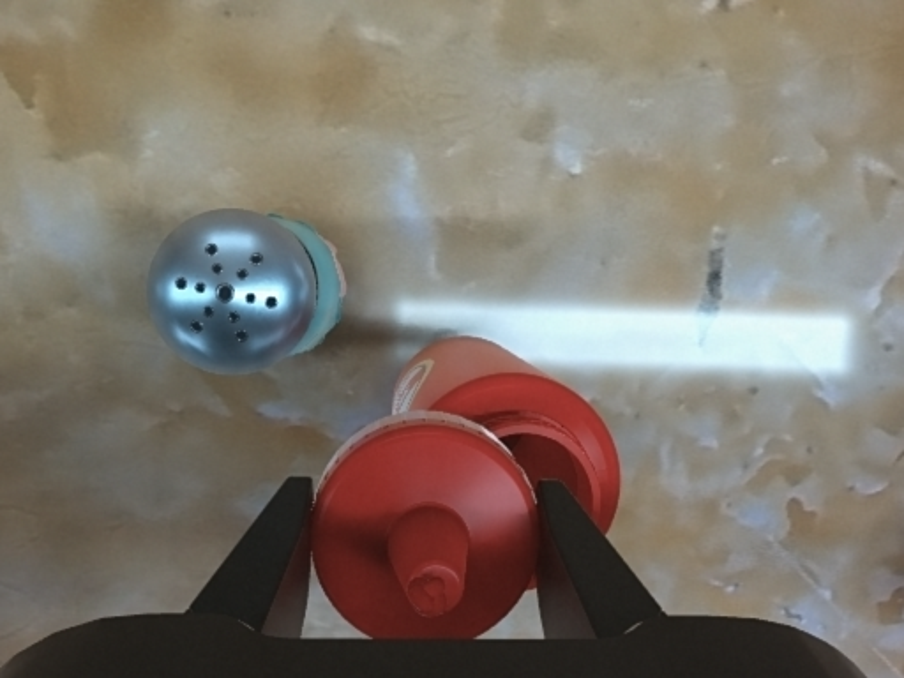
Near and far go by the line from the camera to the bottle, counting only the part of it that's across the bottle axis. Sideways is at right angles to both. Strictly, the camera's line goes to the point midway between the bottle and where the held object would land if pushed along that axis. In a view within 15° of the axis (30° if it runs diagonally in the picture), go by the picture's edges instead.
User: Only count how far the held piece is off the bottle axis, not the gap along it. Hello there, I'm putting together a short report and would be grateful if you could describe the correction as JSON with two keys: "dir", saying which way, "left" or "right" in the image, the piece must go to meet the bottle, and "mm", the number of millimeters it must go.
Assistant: {"dir": "right", "mm": 18.1}
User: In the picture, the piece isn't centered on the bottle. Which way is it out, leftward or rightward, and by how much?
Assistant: Leftward, 18.1 mm
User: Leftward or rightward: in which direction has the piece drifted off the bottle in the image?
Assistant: Leftward
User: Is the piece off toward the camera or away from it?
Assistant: toward
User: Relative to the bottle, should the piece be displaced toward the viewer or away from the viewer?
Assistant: Away from the viewer
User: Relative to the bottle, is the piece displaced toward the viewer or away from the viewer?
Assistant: Toward the viewer
